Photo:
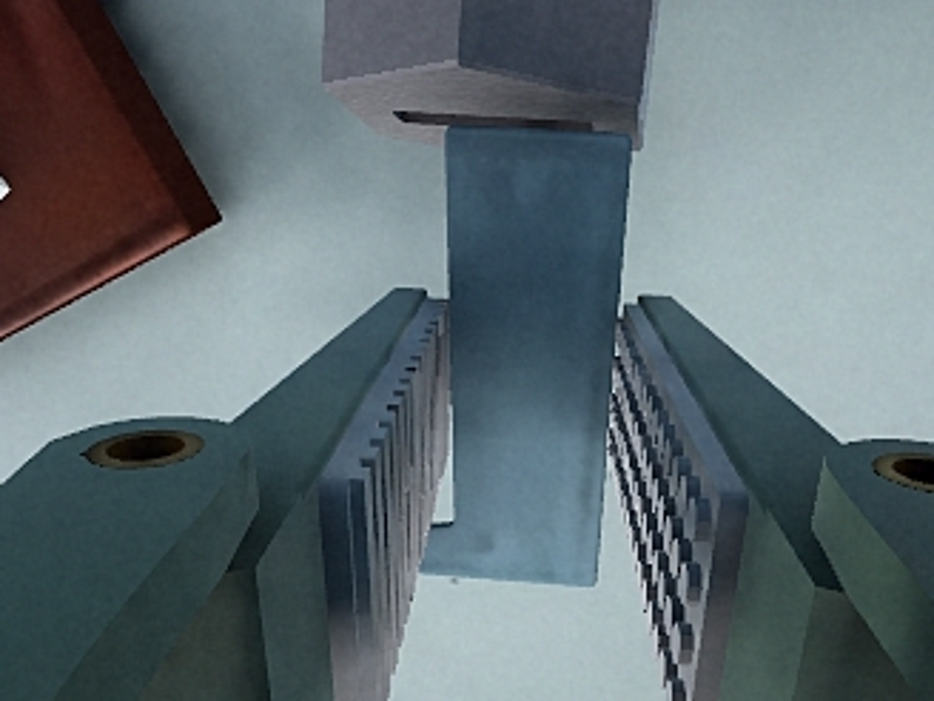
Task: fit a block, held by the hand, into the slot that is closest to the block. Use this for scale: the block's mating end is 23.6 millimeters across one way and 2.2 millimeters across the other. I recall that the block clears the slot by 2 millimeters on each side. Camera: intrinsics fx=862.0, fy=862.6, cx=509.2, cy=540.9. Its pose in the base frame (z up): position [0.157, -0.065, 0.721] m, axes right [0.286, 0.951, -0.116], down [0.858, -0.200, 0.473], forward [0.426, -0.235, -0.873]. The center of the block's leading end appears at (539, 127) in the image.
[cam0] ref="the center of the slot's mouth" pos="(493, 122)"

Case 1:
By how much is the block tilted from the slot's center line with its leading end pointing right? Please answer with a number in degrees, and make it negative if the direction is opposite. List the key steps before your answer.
Leading end at (539, 127)
50 mm back along its center line: (513, 495)
If it were straight, that would be at (502, 530)
The difference has a component of 11.1 px right
At about 7.05 px/mm, that's 11.1 / 7.05 = 1.6 mm
Its tail end leans asin(1.6 / 50) = 2° that way, so its leading end points left
Answer: -2
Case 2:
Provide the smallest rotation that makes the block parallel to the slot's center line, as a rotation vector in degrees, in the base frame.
[-6, -17, 0]
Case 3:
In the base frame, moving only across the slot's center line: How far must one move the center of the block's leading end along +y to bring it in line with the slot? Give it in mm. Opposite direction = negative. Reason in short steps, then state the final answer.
Move right ≈ -5.9 mm, along [0.37, 0.92, -0.11]
Move to the far side ≈ 15.2 mm, along [0.23, -0.20, -0.95]
y: -5.9 × 0.92 + 15.2 × -0.2 = -8.5 mm
Answer: -8.5
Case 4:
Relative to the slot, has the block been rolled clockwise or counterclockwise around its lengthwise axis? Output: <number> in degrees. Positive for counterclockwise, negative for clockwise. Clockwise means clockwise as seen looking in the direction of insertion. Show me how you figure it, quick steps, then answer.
Across its leading end, its midline runs from (445, 120) to (633, 133)
Matched to the slot, that would run from (447, 119) to (633, 134)
So it's rolled about 6° clockwise
Answer: -6
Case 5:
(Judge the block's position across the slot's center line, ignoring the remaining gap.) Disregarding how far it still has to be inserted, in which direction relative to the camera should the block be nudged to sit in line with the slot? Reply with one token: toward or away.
away
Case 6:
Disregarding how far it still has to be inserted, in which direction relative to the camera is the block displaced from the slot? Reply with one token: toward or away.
toward
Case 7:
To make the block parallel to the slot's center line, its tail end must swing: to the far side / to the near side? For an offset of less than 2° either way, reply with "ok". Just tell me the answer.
near side
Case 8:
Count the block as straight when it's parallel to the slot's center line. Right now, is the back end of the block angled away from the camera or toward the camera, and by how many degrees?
Away from the camera, 18 degrees
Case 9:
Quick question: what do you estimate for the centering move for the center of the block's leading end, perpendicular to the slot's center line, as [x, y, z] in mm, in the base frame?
[1.3, -8.5, -13.9]
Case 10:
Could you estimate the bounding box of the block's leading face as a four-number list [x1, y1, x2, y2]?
[444, 119, 633, 134]
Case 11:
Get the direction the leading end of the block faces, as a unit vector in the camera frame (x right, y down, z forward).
[0.06, -0.86, -0.50]
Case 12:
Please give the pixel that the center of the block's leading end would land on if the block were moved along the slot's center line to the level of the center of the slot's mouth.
(542, 94)
